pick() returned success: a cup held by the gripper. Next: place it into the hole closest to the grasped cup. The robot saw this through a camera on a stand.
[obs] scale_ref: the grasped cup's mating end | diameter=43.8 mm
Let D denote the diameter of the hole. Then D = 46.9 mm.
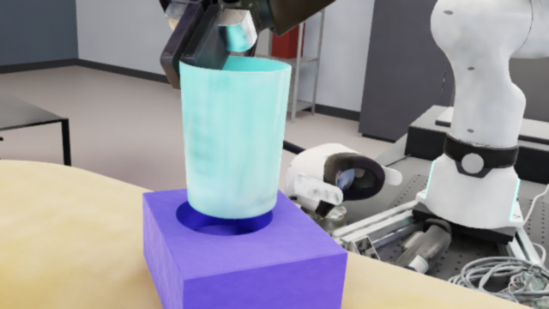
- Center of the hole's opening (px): [224, 213]
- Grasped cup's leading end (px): [232, 200]
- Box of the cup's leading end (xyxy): [187, 184, 275, 220]
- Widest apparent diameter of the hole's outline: 97 px
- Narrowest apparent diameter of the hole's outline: 41 px
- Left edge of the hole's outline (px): [175, 211]
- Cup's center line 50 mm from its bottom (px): [236, 97]
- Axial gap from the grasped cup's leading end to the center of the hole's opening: 7.5 mm
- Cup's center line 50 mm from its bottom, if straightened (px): [237, 97]
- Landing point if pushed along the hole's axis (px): [231, 215]
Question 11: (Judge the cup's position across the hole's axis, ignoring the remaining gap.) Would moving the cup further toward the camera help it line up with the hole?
No
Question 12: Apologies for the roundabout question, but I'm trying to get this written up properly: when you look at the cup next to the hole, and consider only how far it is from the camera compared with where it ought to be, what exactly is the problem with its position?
It's too close to the camera
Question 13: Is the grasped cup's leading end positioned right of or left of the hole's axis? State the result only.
Right
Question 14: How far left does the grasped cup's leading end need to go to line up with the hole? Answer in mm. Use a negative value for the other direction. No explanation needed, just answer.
3.2
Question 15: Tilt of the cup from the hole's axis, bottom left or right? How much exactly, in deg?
0°
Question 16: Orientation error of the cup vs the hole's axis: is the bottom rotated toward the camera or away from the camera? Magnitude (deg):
0°
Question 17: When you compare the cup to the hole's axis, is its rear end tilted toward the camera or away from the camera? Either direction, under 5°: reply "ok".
ok
